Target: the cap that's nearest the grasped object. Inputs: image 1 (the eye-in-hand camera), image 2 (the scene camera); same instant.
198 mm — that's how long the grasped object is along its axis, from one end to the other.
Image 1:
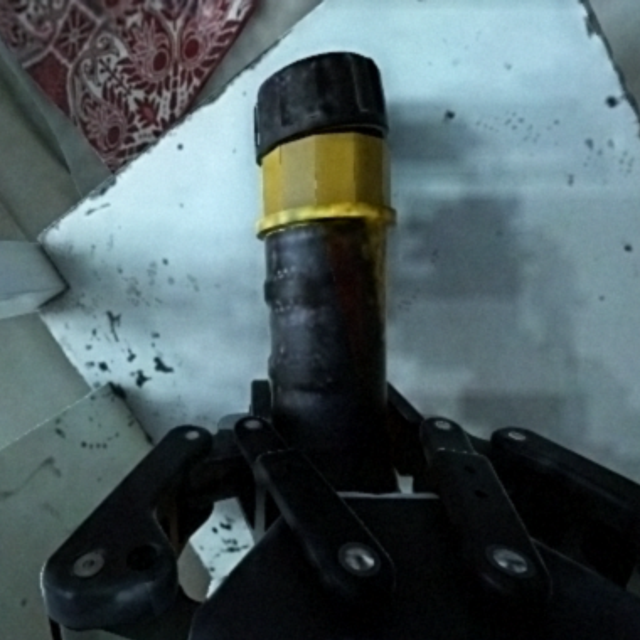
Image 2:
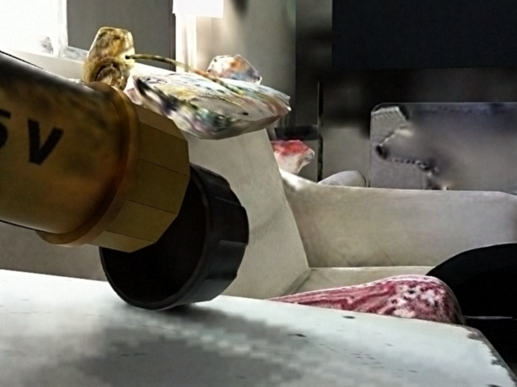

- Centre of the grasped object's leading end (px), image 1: (322, 161)
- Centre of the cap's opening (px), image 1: (320, 151)
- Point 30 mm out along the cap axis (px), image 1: (328, 227)
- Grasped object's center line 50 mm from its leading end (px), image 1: (325, 298)
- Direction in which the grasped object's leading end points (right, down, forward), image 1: [-0.04, -1.00, -0.07]
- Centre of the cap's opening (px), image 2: (150, 230)
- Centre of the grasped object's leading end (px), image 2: (140, 182)
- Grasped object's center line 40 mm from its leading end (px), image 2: (31, 148)
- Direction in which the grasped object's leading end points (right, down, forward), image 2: [0.63, 0.23, 0.75]
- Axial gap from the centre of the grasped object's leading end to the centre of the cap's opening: 7.7 mm
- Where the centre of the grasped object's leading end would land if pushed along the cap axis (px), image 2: (156, 186)
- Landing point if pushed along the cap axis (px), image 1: (320, 139)
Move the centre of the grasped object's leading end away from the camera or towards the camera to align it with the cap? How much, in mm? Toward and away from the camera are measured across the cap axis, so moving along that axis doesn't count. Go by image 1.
Away, 15.1 mm
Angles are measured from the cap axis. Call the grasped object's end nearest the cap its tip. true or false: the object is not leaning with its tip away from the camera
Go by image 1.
false
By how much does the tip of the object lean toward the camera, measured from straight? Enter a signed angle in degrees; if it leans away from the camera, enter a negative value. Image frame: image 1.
-5°
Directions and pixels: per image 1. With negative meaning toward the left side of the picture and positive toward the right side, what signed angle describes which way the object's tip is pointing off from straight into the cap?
+5°
